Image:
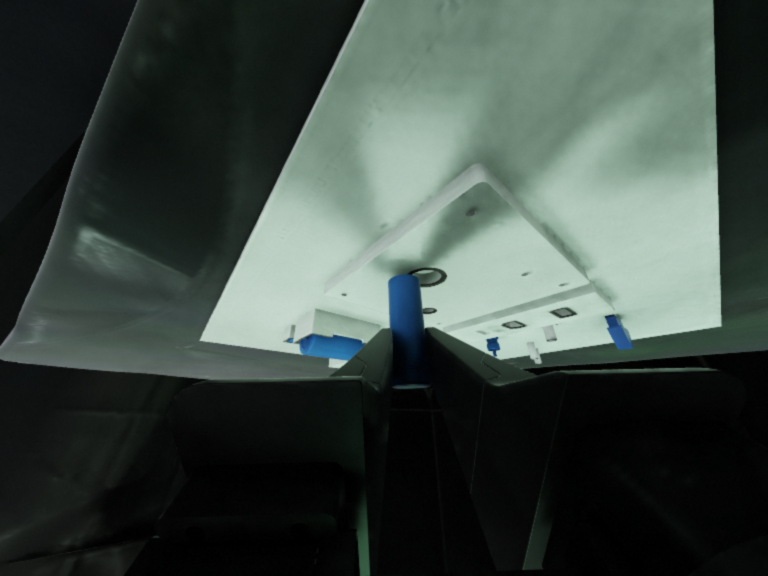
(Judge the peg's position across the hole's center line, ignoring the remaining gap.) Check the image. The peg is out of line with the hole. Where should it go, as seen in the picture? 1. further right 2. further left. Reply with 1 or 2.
1

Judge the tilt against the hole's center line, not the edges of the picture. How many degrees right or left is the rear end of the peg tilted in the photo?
2° right.

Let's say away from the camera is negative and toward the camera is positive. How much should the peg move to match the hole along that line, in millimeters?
-9.3 mm

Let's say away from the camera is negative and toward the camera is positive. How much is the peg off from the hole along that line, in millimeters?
+9.3 mm
